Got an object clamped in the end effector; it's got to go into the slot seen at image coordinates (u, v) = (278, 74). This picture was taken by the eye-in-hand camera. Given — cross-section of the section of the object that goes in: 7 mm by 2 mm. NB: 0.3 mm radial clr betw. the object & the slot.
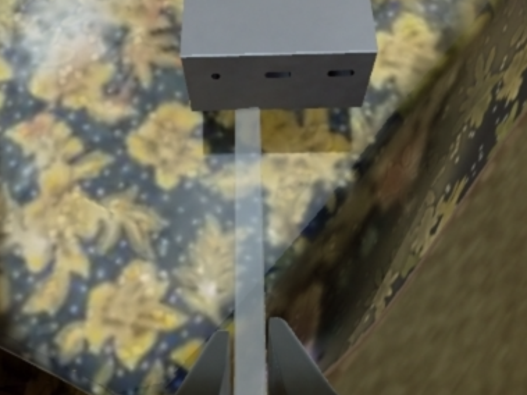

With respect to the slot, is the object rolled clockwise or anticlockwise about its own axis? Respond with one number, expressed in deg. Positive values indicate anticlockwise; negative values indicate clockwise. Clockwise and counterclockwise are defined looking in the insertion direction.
+9
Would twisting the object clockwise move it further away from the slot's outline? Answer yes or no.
No
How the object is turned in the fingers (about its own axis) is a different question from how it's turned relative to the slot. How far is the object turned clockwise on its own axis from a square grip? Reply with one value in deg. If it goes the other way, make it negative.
-10
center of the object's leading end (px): (247, 109)
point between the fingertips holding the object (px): (249, 346)
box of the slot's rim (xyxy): [264, 71, 291, 77]
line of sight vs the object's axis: 55°
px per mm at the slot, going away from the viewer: 2.2
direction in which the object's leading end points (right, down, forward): [-0.01, -0.89, 0.45]
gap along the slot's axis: 12 mm
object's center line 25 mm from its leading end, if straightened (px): (248, 189)
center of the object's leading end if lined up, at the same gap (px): (279, 108)
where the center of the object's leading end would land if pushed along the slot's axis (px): (247, 75)
